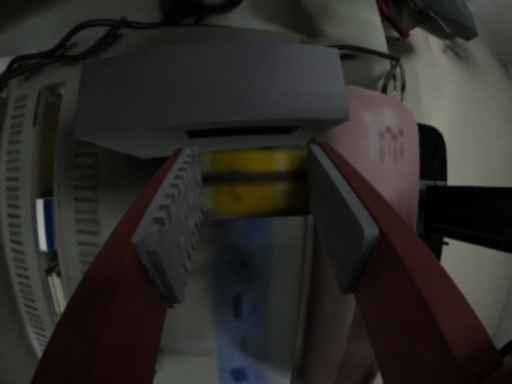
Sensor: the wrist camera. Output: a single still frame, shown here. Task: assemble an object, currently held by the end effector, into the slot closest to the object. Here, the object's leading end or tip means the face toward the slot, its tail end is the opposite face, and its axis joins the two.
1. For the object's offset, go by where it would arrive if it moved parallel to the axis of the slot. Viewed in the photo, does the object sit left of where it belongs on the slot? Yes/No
No

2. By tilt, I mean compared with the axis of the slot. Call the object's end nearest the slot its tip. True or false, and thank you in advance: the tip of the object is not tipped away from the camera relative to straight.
False

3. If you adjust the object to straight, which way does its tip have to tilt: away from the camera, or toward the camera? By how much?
Toward the camera, 4 degrees
